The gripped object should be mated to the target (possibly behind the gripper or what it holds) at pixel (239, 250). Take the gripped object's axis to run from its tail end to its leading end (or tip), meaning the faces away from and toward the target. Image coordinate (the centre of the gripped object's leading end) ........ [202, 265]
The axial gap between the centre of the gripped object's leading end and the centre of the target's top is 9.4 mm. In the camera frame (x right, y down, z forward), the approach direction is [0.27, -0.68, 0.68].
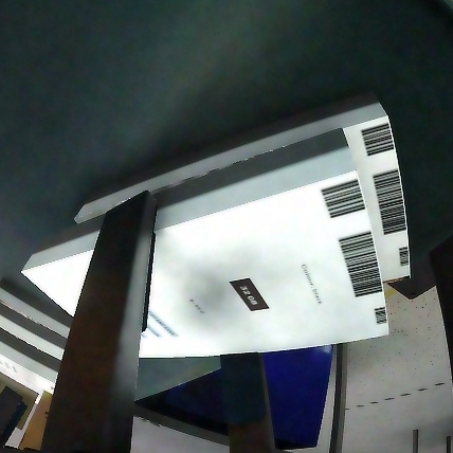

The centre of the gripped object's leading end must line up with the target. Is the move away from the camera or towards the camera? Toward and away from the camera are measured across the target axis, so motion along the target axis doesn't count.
towards

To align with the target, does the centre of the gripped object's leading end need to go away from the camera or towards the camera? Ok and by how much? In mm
6.2 mm towards

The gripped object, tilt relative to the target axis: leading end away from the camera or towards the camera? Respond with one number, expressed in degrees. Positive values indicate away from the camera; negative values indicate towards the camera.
0.4

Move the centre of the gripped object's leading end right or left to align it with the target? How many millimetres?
15.0 mm right

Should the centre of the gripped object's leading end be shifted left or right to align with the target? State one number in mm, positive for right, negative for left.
15.0

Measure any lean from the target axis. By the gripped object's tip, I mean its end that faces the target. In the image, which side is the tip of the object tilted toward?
Left

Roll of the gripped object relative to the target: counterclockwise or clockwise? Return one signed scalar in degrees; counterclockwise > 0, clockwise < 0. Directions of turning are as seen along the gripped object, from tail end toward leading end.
1.1

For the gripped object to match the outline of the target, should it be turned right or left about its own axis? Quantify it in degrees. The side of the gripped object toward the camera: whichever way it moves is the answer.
1.1° right
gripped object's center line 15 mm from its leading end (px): [195, 292]
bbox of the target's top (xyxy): [72, 115, 411, 313]
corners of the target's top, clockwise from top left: [72, 219], [389, 115], [411, 278], [160, 313]
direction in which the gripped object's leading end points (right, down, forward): [0.25, -0.68, 0.69]
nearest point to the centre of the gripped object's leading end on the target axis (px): [236, 265]
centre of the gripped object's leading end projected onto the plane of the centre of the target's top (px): [206, 250]
